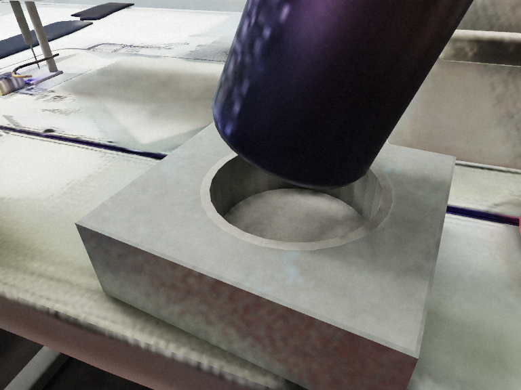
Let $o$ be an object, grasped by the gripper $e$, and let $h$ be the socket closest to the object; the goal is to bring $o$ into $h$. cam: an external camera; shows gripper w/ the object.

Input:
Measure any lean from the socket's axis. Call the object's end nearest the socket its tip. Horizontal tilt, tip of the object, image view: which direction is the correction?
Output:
Right
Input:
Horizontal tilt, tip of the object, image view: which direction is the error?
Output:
Left
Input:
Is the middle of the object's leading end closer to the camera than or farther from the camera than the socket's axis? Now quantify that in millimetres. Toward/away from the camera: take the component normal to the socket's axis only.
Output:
0.5 mm farther
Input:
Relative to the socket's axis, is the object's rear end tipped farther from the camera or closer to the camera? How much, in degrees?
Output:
2° closer
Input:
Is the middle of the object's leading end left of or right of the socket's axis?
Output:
Left
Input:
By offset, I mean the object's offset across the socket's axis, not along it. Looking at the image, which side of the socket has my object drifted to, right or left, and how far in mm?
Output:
Left, 2.5 mm
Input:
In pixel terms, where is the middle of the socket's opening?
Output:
[294, 183]
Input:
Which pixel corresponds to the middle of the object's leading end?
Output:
[288, 137]
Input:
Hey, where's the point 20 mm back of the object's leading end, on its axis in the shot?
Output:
[314, 81]
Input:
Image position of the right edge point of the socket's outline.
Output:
[381, 185]
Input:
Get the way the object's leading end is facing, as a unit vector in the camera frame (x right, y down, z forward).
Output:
[-0.35, 0.72, 0.60]
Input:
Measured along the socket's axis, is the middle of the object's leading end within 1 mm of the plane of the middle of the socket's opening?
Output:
No
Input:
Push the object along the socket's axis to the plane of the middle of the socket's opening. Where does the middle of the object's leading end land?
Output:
[287, 182]
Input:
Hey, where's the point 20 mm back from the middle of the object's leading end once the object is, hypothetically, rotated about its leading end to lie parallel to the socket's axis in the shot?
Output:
[289, 76]
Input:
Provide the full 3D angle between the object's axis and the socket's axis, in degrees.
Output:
22
